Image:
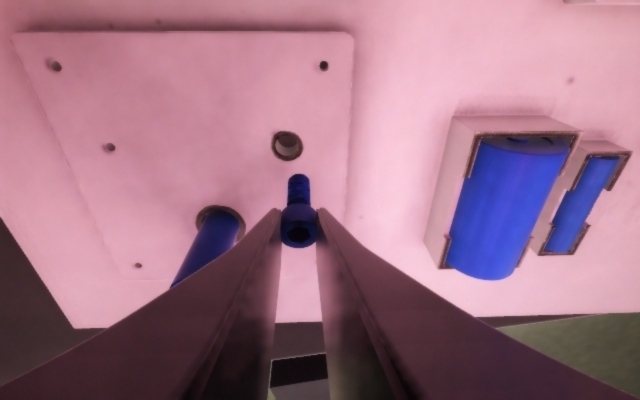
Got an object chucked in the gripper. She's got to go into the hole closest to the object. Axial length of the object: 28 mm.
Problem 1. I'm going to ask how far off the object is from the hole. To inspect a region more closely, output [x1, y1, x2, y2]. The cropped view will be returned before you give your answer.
[210, 70, 350, 210]
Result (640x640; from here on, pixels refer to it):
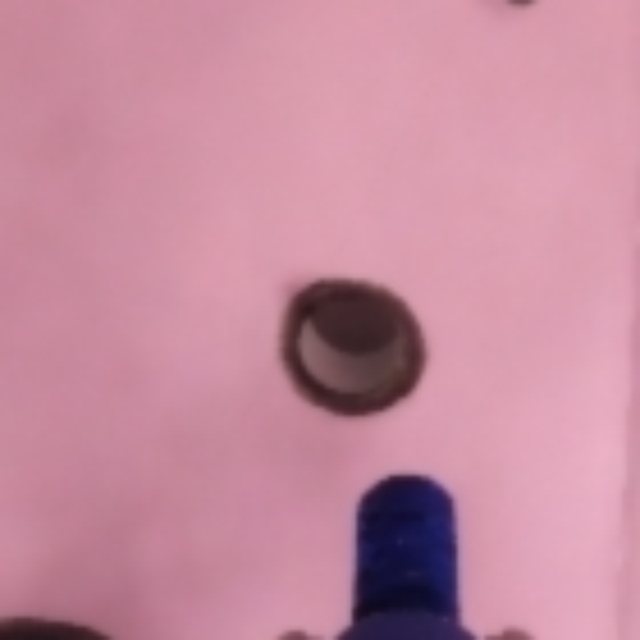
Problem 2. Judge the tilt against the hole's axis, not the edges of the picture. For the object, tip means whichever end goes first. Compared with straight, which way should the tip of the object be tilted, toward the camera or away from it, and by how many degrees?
Away from the camera, 8°
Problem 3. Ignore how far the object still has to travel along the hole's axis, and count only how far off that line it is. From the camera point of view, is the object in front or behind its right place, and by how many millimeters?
Behind, 9 mm
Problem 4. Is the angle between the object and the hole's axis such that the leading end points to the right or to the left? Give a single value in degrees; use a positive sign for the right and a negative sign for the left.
-2
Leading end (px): (406, 510)
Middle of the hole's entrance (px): (350, 349)
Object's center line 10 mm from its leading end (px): (406, 586)
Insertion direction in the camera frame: [-0.04, -0.52, 0.85]
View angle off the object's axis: 36°
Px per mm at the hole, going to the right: 11.7
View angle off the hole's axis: 22°
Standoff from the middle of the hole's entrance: 11 mm
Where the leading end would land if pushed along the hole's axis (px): (408, 453)
